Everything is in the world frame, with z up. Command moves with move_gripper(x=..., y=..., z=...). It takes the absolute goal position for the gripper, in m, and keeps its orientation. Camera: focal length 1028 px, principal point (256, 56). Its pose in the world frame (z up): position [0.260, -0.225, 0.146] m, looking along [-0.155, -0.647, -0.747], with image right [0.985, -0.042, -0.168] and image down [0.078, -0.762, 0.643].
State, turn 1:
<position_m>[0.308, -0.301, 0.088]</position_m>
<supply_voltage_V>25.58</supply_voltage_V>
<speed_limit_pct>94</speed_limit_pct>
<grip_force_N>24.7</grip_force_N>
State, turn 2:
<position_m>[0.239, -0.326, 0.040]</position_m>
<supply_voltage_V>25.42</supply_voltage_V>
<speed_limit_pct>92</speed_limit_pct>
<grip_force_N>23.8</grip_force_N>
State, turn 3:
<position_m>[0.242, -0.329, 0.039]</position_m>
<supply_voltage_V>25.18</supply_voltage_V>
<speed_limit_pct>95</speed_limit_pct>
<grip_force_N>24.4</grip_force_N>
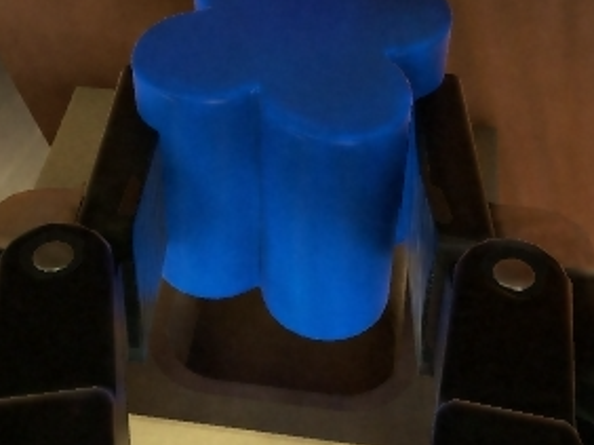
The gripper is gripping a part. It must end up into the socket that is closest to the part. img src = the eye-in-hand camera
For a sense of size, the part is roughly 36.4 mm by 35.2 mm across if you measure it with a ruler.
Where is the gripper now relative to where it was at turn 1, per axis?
[-0.066, -0.028, -0.049]

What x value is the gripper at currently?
0.242 m

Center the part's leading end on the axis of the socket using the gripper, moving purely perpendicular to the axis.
move_gripper(x=0.242, y=-0.329, z=0.039)

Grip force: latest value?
24.4 N
